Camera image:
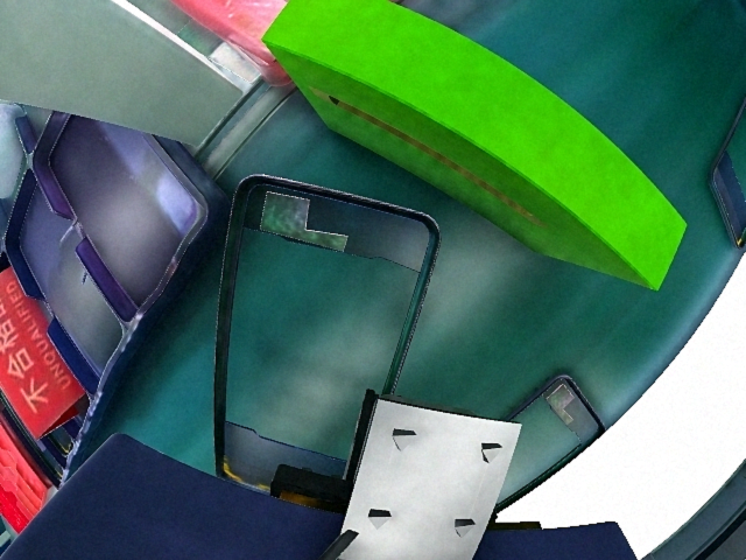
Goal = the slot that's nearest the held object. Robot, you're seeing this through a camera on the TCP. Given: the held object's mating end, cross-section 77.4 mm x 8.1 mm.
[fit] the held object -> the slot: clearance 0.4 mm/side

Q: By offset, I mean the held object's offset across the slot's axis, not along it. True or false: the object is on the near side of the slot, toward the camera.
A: False

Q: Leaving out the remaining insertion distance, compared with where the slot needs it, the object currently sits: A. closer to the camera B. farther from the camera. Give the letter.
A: B

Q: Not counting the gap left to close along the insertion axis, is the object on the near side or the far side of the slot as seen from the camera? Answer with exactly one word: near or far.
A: far

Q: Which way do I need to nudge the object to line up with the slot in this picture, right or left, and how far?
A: Right, 20.3 mm

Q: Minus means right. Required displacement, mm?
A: -20.3 mm

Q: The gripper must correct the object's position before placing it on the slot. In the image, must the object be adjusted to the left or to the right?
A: To the right

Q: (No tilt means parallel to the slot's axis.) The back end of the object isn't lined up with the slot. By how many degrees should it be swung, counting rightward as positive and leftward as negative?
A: -16°

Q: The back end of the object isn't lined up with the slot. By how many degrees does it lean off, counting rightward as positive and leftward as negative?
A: +16°
